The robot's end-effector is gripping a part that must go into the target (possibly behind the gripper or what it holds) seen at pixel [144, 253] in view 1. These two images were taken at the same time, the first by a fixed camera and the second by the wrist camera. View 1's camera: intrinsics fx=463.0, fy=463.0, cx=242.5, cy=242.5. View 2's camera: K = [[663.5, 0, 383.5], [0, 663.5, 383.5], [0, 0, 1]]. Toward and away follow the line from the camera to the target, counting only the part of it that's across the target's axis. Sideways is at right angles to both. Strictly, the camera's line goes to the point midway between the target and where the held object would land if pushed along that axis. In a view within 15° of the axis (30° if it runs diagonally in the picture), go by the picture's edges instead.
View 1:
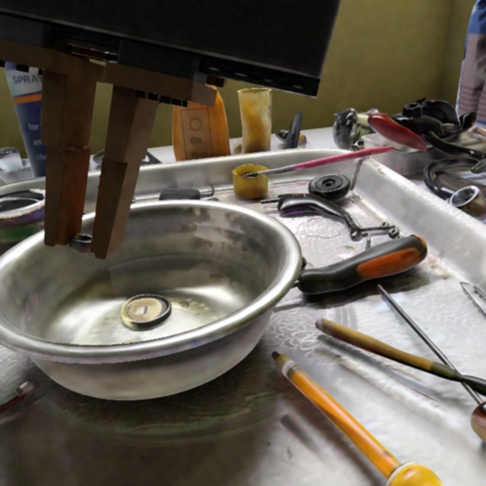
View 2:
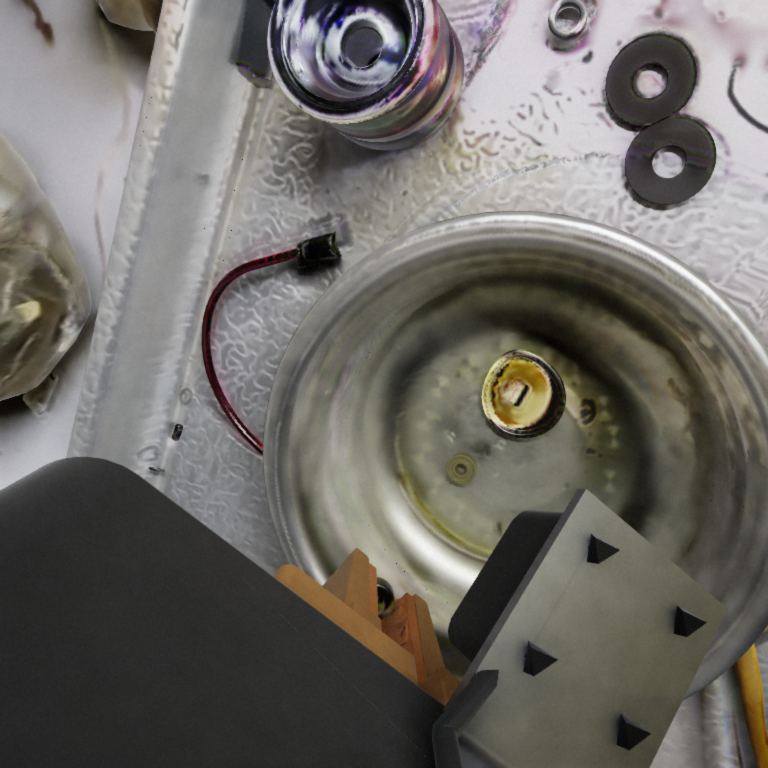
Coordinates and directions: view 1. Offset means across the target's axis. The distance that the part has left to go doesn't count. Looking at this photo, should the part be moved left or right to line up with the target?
It should be moved right.
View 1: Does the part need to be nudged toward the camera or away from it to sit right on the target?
Away from it
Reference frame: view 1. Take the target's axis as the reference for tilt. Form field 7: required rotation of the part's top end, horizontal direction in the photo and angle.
Left, 17.4°
